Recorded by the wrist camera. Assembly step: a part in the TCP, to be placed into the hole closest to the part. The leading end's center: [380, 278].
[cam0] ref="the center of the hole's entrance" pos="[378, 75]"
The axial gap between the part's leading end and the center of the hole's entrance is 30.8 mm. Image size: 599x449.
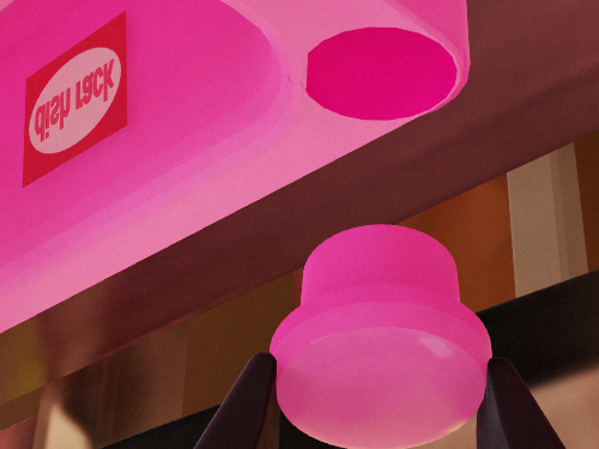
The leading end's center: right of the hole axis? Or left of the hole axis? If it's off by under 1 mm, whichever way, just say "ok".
ok

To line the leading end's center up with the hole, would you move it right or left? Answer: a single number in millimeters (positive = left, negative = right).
0

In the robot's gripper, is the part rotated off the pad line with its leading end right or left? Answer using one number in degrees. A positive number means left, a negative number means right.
1

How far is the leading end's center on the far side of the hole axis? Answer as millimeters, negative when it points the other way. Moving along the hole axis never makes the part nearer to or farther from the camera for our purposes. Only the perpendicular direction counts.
7

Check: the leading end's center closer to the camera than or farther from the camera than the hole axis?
Farther

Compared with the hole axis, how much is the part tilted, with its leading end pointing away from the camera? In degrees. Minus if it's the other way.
16

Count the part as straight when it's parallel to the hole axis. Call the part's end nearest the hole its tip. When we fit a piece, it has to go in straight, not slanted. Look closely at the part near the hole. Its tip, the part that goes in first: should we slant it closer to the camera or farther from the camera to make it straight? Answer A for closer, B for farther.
A
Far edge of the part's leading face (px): [380, 327]
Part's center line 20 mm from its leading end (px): [381, 392]
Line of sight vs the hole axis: 53 degrees
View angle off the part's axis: 48 degrees
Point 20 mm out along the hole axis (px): [379, 188]
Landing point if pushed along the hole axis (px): [379, 102]
